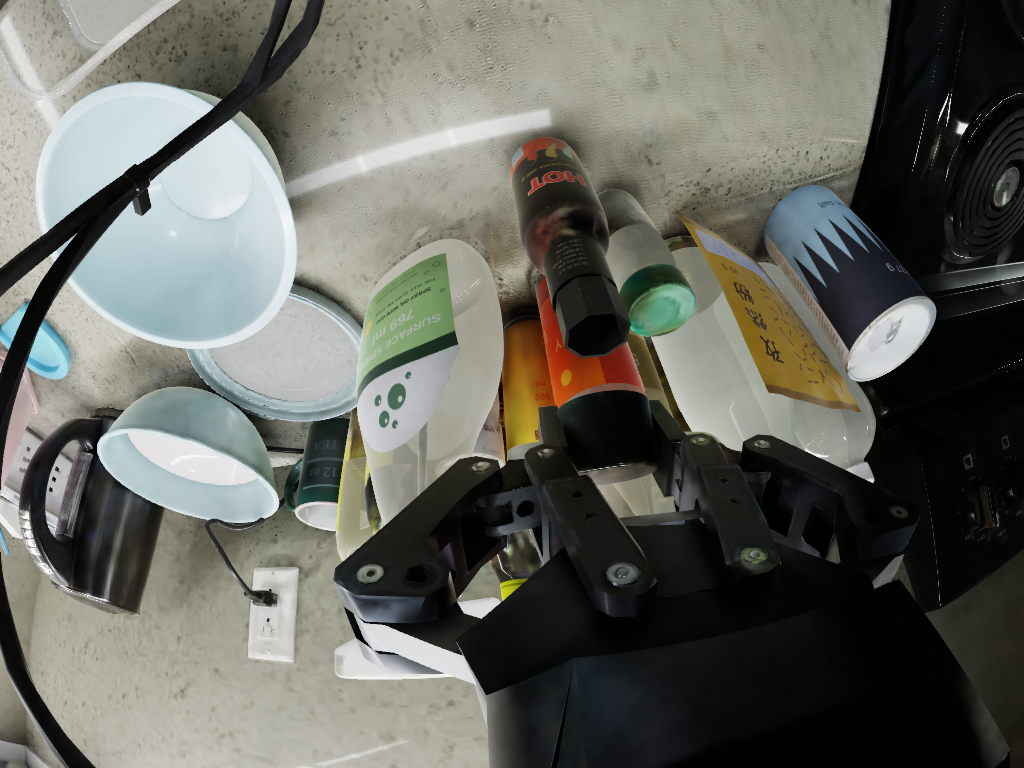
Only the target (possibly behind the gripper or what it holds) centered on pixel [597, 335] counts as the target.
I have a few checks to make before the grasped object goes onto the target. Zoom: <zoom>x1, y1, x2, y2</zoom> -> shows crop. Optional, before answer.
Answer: <zoom>450, 250, 700, 500</zoom>
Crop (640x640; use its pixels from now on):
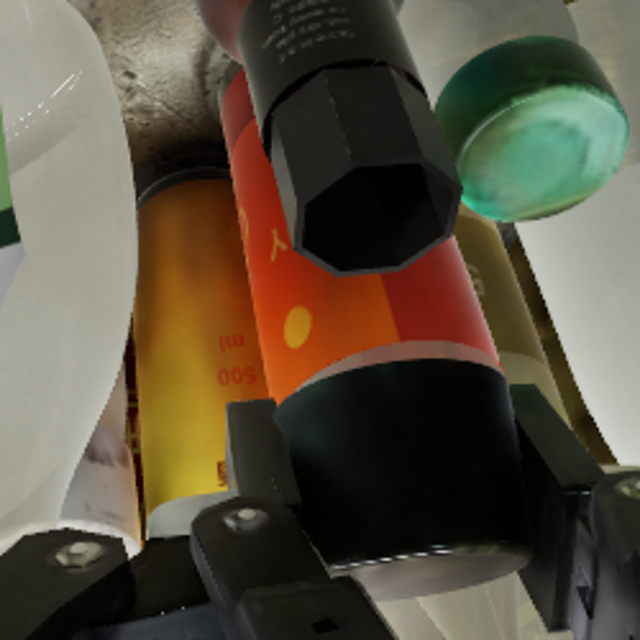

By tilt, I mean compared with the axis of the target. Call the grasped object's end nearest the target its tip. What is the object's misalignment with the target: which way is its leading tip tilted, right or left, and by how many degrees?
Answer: Right, 6.3 degrees

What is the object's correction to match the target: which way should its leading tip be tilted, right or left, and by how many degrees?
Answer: Left, 6.3 degrees

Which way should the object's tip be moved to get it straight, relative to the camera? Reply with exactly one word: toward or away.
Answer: away

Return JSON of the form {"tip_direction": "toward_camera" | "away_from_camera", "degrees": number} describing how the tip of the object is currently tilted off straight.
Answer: {"tip_direction": "toward_camera", "degrees": 12.7}

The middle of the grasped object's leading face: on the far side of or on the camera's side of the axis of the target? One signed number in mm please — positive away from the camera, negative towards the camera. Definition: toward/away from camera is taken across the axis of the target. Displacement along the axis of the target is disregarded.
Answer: 0

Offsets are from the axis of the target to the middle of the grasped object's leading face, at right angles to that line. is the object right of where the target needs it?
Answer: no

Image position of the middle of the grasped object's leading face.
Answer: x=390, y=403

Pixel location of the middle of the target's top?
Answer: x=377, y=219

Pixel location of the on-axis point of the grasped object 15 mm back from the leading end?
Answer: x=404, y=505

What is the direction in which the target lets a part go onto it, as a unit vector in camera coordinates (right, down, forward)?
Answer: [-0.10, -0.79, 0.60]

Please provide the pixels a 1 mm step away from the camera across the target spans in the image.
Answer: 4.1

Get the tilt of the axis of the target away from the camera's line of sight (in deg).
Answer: 49.2

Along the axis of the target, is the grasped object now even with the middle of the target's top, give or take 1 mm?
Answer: no

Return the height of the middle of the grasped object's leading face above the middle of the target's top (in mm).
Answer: 34

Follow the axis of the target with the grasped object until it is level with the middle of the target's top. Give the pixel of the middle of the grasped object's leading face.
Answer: x=343, y=229
